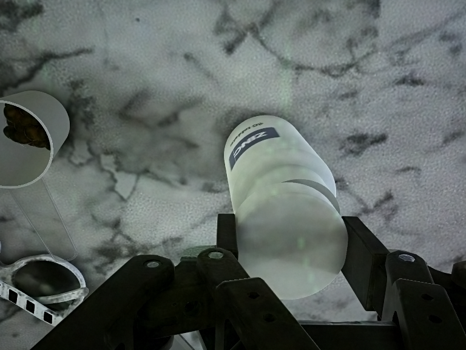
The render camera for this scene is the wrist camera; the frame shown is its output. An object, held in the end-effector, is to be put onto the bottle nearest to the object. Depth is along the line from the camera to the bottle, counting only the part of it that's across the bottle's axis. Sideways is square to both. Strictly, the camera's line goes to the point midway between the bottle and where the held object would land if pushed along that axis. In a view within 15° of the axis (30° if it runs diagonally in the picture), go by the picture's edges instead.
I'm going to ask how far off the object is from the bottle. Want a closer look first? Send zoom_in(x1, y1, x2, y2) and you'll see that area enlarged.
zoom_in(220, 150, 410, 340)
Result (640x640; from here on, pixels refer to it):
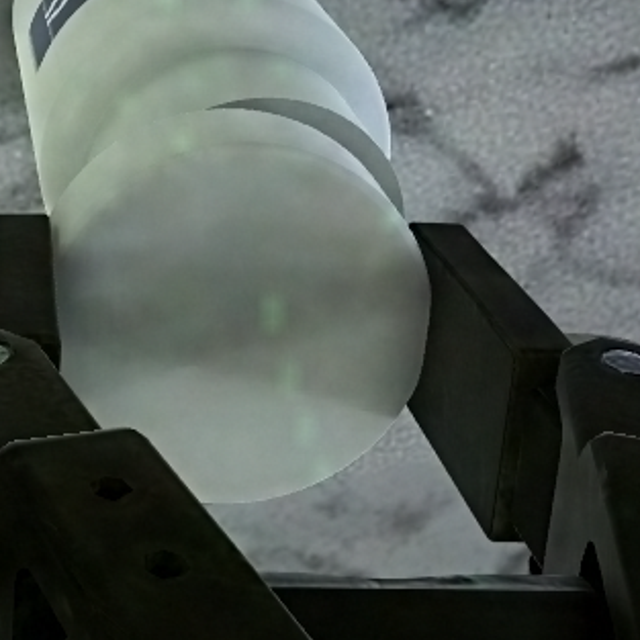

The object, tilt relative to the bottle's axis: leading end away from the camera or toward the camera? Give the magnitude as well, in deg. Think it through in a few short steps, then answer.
Leading end at [218, 284]
10 mm back along its center line: [231, 320]
If it were straight, that would be at [235, 327]
The difference has a component of 7.9 px toward the camera
At about 7.09 px/mm, that's 7.9 / 7.09 = 1.1 mm
Its tail end leans asin(1.1 / 10) = 6° that way, so its leading end points away from the camera
=> away, 6°

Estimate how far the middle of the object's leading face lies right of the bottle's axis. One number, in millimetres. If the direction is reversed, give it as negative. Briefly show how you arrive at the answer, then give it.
Leading end at [218, 284], bottle at [253, 240]
Gap along the axis ≈ 8.1 mm
Pushed straight on, it lands at [205, 253]
Its miss has a component of 48.8 px left
Scale that way ≈ 7.63 px/mm
Offset = 48.8 / 7.63 = 6.4 mm
=> -6.4

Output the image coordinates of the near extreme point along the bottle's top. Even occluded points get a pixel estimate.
[198, 111]

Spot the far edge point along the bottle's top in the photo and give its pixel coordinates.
[303, 358]

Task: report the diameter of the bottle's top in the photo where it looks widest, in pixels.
309 px

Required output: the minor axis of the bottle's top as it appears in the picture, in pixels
265 px

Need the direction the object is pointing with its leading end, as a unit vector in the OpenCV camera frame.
[-0.04, -0.28, 0.96]

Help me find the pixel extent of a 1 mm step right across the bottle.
7.6
